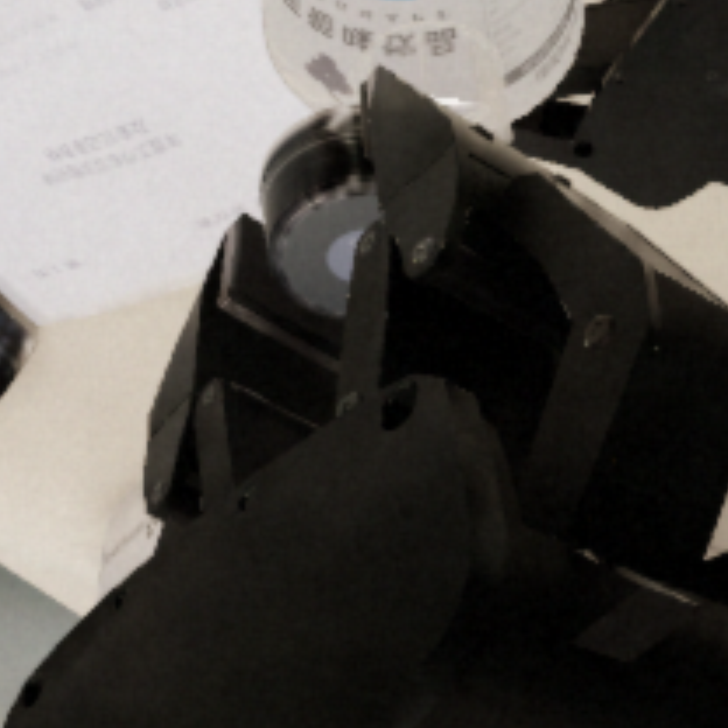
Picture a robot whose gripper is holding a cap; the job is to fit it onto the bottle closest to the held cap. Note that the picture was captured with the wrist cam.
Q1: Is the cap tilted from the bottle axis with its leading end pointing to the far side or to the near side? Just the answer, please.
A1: far side
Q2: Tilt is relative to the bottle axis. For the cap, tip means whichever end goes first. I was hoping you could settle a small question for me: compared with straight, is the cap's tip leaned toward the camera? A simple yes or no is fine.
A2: No
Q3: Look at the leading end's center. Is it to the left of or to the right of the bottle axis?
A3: left
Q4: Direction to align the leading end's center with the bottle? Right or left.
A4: right
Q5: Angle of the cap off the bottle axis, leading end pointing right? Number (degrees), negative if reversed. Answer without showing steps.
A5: -4
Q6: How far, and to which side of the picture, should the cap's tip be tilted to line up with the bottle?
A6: 4° to the right
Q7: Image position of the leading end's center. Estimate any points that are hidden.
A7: [353, 178]
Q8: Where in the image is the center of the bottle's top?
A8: [436, 150]
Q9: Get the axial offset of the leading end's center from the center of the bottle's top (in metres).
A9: 0.0063 m
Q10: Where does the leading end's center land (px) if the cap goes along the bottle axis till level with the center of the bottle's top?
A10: [353, 153]
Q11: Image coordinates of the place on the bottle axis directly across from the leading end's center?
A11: [439, 176]
